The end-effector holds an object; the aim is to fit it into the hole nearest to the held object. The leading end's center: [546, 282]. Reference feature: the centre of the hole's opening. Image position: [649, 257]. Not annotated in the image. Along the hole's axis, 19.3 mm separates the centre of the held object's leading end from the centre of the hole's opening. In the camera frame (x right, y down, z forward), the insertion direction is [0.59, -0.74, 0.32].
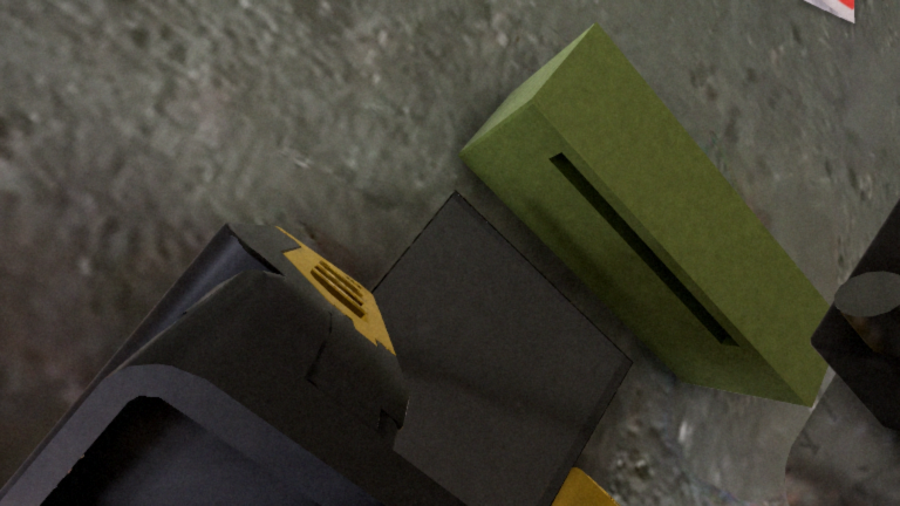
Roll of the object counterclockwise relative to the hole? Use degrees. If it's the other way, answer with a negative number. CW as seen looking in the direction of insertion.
-1
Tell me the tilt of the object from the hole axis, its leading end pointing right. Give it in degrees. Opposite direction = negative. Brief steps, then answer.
Leading end at [546, 282]
50 mm back along its center line: [450, 421]
If it were straight, that would be at [450, 421]
The difference has a component of 0.7 px left
At about 3.72 px/mm, that's 0.7 / 3.72 = 0.2 mm
Its tail end leans asin(0.2 / 50) = 0° that way
=> 0
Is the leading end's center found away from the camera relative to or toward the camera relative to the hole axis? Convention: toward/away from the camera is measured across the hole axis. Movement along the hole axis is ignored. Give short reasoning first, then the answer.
Leading end at [546, 282], hole at [649, 257]
Gap along the axis ≈ 19.3 mm
Pushed straight in, it lands at [577, 236]
Its miss has a component of 17.2 px away from the camera
Scale that way ≈ 1.71 px/mm
Offset = 17.2 / 1.71 = 10.1 mm
=> away
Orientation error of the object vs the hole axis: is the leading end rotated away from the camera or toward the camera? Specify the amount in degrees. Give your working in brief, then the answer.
If it were straight, the object would be seen about 67° from end-on
It's seen about 69° from end-on
Its tail end leans 69 - 67 = 2° away from the camera, so its leading end points toward the camera
=> toward, 2°
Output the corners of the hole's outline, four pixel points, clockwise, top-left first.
[548, 158], [561, 152], [740, 346], [721, 344]
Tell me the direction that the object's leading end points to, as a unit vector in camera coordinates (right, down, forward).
[0.59, -0.75, 0.30]
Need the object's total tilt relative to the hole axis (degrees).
2°
